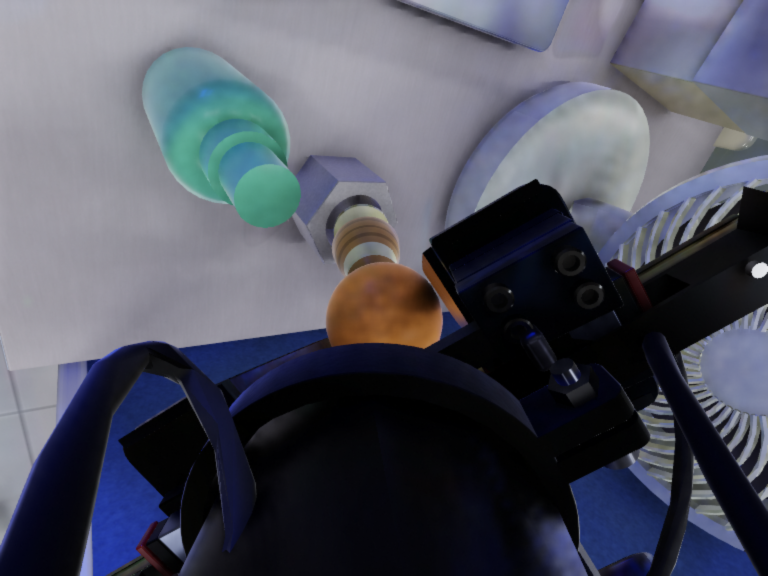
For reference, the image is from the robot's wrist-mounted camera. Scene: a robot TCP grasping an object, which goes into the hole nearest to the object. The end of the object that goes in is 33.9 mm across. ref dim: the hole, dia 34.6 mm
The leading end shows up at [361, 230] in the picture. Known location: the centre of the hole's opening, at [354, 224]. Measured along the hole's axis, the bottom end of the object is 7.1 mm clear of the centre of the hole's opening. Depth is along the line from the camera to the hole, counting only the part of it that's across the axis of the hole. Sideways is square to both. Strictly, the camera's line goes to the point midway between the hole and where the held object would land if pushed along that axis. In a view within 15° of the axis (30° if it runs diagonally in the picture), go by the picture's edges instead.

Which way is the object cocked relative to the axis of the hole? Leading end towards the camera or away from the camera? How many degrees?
16.3 degrees away

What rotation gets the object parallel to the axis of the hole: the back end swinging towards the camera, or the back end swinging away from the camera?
Away

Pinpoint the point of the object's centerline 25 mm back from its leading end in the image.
[366, 251]

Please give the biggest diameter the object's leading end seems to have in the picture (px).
55

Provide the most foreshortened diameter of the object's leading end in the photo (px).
50

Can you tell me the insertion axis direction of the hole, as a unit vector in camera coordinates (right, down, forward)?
[-0.48, -0.54, 0.69]

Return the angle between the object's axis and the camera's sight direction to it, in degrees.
25.7

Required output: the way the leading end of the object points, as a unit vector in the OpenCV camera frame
[-0.15, -0.53, 0.83]

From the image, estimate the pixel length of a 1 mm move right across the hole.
1.8

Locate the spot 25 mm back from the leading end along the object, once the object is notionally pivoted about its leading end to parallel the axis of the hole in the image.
[383, 252]

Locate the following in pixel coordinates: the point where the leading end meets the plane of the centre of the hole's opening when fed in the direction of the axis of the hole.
[355, 224]
